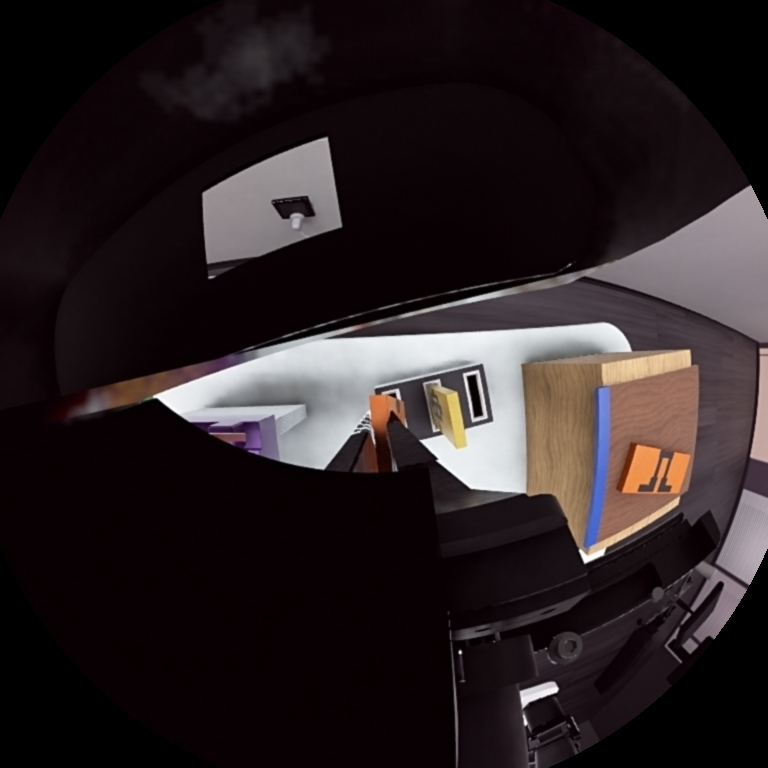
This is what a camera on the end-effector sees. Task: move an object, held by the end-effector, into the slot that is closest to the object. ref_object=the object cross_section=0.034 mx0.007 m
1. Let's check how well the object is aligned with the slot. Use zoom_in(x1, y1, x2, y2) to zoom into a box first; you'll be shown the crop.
zoom_in(290, 380, 480, 570)
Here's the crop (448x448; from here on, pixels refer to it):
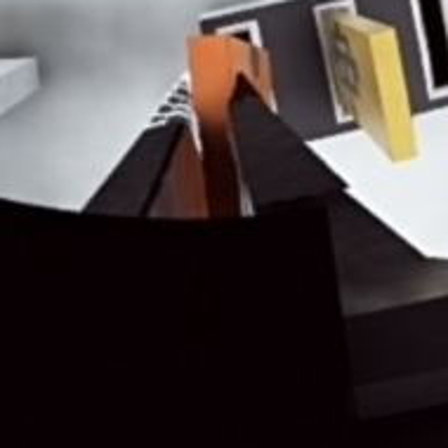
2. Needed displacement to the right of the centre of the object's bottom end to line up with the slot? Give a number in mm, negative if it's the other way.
-2.3
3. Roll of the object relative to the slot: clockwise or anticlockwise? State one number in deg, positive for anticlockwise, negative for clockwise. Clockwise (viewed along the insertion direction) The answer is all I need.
-7
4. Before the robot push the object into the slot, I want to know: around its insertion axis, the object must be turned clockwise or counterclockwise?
Counterclockwise
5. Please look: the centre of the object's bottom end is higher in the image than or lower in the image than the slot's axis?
Lower
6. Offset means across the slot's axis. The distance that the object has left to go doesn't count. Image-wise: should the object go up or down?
Up
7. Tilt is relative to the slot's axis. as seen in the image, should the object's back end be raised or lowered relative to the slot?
it should be lowered.
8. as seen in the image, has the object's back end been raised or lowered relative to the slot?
it's been raised.
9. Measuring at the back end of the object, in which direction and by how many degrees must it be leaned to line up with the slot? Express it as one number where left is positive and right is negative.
-8°
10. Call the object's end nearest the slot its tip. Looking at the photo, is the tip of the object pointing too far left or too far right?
It's pointing too far right.
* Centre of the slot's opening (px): [249, 83]
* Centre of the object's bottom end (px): [261, 107]
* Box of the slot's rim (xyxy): [222, 26, 275, 139]
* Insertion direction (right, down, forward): [0.00, -0.06, 1.00]
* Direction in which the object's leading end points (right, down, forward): [0.14, 0.09, 0.99]
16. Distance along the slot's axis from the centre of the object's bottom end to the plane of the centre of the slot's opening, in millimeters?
Can't tell exactly when looking along the axis: roughly 15 to 39 mm. A side view would settle it.
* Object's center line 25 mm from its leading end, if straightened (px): [267, 126]
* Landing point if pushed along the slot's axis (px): [256, 90]
